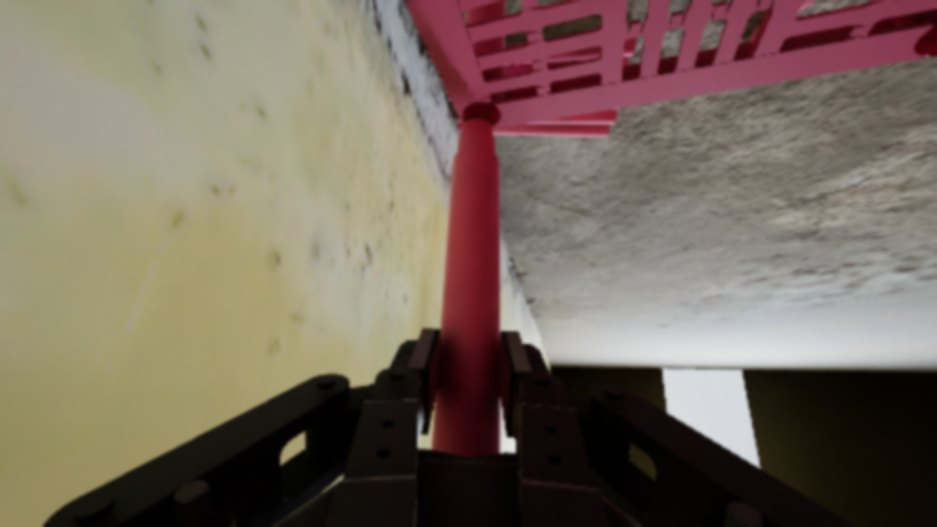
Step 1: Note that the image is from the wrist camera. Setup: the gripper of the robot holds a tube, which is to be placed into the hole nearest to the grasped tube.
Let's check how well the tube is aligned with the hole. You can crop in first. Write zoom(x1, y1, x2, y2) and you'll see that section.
zoom(380, 20, 580, 220)
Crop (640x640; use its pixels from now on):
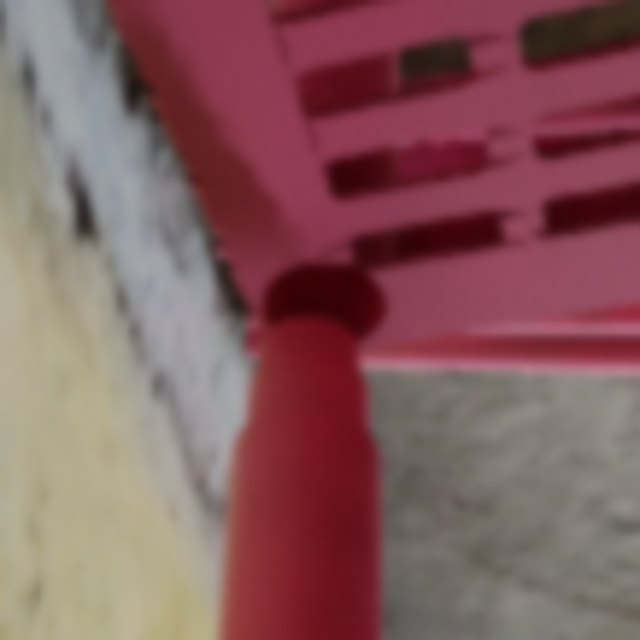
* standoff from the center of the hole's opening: 7 mm

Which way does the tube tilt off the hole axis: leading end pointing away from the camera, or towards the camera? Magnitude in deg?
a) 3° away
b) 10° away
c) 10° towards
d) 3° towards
b

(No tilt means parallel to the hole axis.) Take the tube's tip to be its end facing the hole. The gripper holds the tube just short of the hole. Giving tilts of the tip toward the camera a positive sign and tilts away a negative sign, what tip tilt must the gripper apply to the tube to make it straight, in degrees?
+10°

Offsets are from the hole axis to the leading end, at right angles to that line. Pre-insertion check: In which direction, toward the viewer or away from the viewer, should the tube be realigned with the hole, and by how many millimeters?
Toward the viewer, 5 mm

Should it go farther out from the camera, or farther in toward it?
Farther in toward the camera, 5 mm.
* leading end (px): x=308, y=357

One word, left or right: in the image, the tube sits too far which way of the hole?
left
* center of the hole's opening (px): x=324, y=306
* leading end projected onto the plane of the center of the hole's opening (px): x=310, y=323
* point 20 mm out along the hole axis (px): x=320, y=403
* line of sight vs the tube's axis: 41°
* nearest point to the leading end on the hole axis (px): x=323, y=340
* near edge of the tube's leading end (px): x=310, y=315
